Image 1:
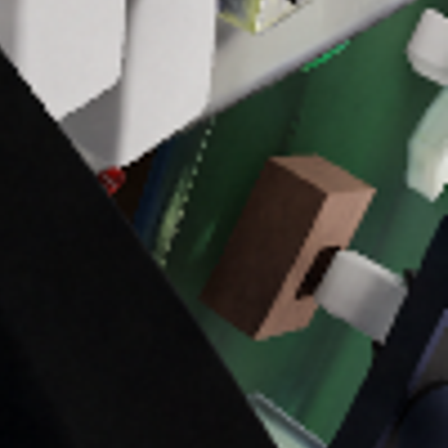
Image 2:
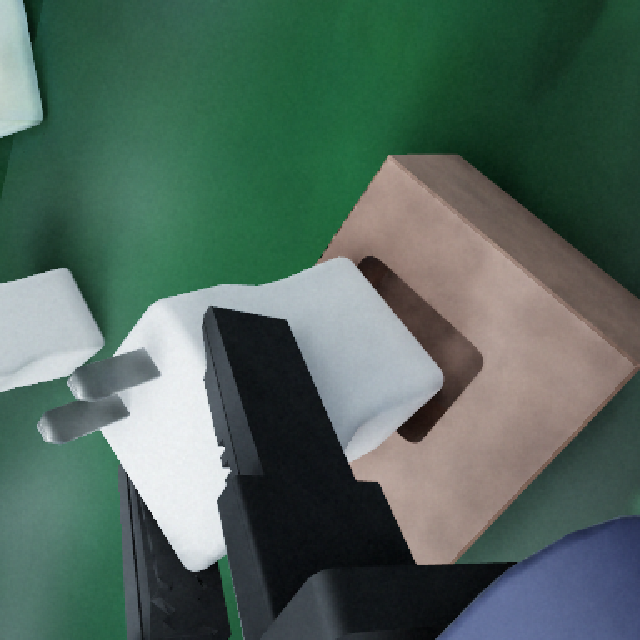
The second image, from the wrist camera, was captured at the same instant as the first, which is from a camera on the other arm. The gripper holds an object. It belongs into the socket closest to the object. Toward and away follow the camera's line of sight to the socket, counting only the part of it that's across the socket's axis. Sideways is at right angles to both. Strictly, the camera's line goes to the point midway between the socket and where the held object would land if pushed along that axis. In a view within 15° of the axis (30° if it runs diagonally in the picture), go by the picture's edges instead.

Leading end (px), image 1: [333, 276]
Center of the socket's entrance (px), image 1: [318, 272]
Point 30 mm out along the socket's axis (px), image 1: [353, 295]
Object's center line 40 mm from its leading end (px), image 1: [382, 304]
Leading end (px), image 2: [358, 351]
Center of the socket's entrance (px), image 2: [391, 349]
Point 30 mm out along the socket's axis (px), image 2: [332, 381]
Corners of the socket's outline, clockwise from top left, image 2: [368, 249], [490, 359], [414, 449], [305, 339]
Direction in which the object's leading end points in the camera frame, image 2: [0.53, -0.08, 0.85]
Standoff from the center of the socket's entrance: 9.4 mm
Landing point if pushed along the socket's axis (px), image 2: [375, 343]
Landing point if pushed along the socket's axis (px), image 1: [322, 268]

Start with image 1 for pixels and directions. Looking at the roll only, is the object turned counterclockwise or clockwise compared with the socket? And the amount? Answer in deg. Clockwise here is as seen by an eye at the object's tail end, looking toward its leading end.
Clockwise, 7.2°

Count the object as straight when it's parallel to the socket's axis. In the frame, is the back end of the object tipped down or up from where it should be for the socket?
up

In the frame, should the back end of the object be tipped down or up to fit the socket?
down

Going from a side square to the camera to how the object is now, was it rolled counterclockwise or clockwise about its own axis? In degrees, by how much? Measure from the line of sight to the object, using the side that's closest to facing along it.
Hard to tell from this view: somewhere between 12.0° clockwise and 17.0° counterclockwise. I'd look again from closer, or from another side.

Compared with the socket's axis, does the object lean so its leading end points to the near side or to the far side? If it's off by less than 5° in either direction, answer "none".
none

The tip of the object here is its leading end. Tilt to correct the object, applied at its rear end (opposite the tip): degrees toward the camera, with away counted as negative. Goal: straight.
1.8°

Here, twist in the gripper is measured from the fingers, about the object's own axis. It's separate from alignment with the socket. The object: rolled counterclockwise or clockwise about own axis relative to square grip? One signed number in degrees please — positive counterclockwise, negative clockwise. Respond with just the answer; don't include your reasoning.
-8.0

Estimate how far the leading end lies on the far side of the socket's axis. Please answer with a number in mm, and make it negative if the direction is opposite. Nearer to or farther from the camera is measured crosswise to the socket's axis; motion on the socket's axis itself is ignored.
3.6

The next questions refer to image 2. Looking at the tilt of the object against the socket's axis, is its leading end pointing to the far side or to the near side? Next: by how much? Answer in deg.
Near side, 3.2°

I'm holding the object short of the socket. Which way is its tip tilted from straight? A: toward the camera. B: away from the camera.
A

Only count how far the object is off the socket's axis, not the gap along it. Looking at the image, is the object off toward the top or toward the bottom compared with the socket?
It's off toward the top of the image.

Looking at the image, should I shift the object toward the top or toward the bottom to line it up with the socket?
Shift it toward the bottom of the image.
